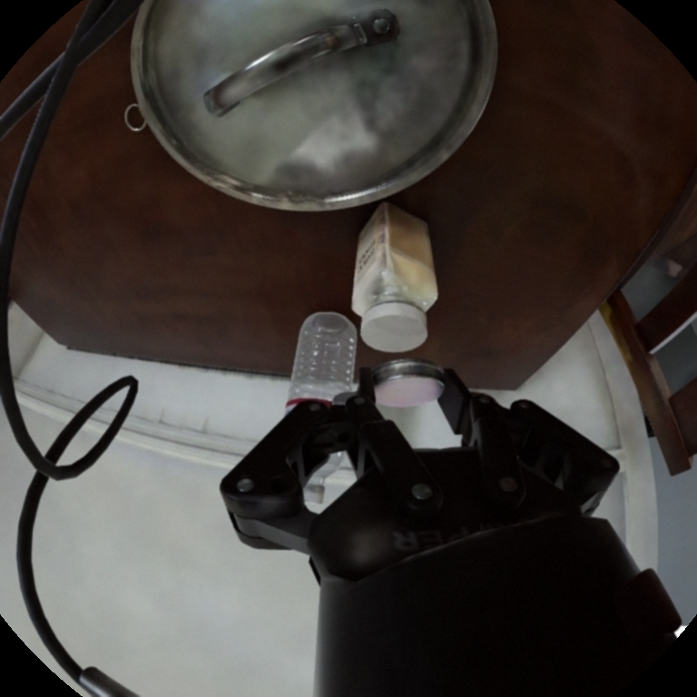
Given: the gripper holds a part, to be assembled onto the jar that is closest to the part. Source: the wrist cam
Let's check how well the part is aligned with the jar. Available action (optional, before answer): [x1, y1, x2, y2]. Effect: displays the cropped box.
[330, 280, 480, 430]
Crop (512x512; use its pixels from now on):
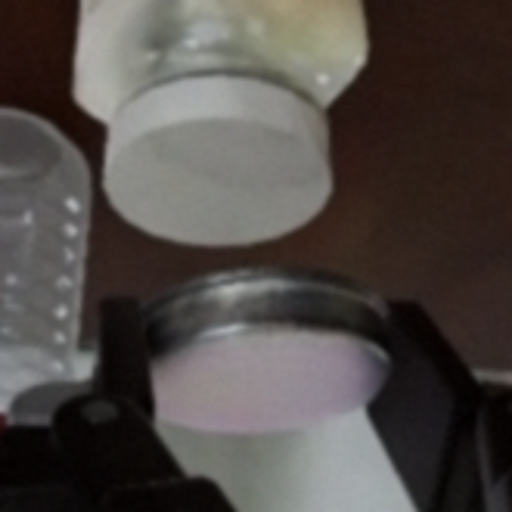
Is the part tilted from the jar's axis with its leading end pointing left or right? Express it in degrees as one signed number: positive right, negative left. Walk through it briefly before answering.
Leading end at (258, 330)
10 mm back along its center line: (262, 385)
If it were straight, that would be at (258, 385)
The difference has a component of 3.3 px right
At about 6.12 px/mm, that's 3.3 / 6.12 = 0.5 mm
Its tail end leans asin(0.5 / 10) = 3° that way, so its leading end points left
Answer: -3
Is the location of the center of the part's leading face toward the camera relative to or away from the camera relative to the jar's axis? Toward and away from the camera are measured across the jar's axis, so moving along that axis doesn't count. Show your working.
Leading end at (258, 330), jar at (218, 188)
Gap along the axis ≈ 21.4 mm
Pushed straight on, it lands at (257, 221)
Its miss has a component of 33.6 px away from the camera
Scale that way ≈ 3.15 px/mm
Offset = 33.6 / 3.15 = 10.7 mm
Answer: Away
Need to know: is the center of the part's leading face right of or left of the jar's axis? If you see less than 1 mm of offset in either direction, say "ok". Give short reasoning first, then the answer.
Leading end at (258, 330), jar at (218, 188)
Gap along the axis ≈ 21.4 mm
Pushed straight on, it lands at (257, 221)
Its miss has a component of 38.7 px right
Scale that way ≈ 5.76 px/mm
Offset = 38.7 / 5.76 = 6.7 mm
Answer: Right
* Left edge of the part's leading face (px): (125, 336)
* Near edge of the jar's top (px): (215, 117)
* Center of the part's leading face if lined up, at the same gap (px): (217, 300)
